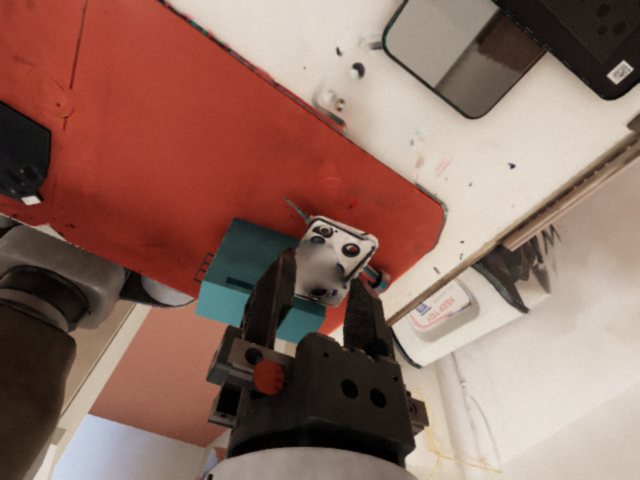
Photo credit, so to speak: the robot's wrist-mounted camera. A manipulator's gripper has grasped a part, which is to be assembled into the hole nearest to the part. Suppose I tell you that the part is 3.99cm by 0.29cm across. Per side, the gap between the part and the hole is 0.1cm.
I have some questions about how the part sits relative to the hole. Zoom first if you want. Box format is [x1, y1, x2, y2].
[180, 150, 450, 420]
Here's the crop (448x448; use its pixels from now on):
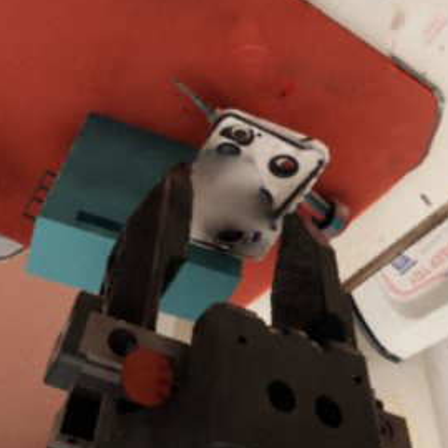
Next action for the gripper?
Move the part 29.1 mm left and 8.2 mm towards the camera. Then slide it straight in.
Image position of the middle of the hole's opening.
(132, 231)
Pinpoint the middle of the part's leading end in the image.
(211, 247)
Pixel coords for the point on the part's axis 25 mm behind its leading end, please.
(235, 205)
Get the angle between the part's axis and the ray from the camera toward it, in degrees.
42
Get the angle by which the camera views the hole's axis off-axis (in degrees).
41
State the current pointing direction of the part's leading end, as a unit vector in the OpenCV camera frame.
[-0.37, 0.70, 0.62]
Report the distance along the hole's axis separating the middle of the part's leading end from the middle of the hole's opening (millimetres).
1.7
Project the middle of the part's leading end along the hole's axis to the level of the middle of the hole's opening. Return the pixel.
(209, 249)
